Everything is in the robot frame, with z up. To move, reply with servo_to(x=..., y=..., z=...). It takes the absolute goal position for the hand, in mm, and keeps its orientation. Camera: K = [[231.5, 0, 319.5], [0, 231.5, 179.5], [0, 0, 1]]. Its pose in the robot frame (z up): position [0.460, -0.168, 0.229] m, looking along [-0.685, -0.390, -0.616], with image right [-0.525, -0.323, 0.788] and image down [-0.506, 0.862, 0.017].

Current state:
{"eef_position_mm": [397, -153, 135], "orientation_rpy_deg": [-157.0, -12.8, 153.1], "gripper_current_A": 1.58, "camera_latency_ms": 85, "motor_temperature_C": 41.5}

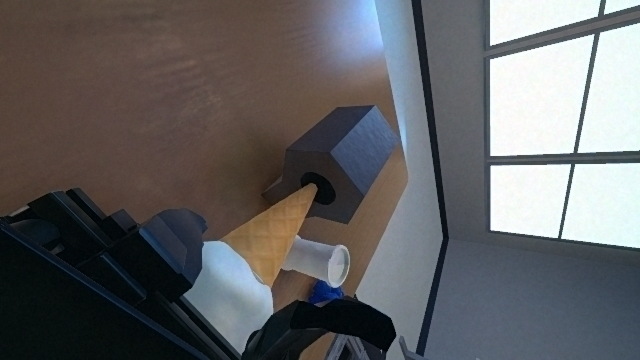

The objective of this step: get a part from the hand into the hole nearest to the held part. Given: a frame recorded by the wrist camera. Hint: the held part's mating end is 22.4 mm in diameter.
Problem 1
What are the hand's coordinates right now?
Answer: [397, -153, 135]
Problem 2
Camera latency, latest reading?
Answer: 85 ms
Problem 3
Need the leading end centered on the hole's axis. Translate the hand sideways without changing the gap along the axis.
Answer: servo_to(x=392, y=-151, z=132)
